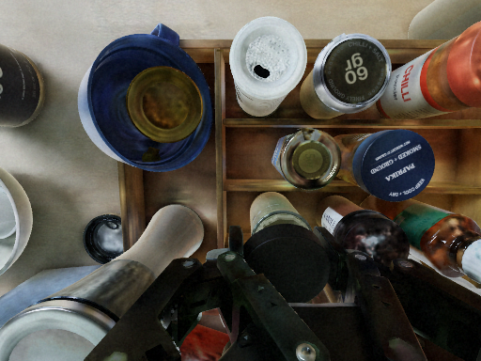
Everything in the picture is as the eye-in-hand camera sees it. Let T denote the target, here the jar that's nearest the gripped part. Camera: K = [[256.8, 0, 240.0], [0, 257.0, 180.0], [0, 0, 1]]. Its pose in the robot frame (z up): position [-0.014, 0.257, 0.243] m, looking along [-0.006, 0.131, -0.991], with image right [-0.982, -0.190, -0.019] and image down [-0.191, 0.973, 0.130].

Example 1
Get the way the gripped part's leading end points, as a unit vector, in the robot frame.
[0.12, -0.23, -0.96]

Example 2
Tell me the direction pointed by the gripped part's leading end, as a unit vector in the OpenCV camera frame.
[-0.06, -0.37, 0.93]

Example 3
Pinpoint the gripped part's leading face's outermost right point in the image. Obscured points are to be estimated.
[322, 247]

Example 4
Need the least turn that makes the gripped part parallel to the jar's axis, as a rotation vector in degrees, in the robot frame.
[13, 7, 0]

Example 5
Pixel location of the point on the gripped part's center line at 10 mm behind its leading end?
[284, 272]

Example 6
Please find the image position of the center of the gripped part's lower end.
[281, 260]

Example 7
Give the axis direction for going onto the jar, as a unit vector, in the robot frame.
[0.00, 0.00, -1.00]

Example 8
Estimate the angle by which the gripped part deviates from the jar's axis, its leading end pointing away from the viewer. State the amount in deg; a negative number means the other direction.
-15

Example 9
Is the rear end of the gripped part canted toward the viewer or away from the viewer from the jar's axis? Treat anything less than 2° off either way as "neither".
Away

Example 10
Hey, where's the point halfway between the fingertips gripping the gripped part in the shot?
[275, 238]

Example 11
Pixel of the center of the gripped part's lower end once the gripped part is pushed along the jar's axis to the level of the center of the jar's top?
[274, 237]

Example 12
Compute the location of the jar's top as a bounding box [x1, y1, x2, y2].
[254, 217, 314, 274]

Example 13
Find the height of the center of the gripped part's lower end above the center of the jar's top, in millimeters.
38

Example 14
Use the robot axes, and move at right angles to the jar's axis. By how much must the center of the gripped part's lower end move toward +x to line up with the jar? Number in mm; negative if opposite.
-9

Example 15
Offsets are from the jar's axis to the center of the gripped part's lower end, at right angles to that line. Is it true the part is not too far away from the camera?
Yes

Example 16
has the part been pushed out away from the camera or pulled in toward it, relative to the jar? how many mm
pulled in toward the camera, 9 mm

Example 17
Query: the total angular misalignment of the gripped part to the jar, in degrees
15
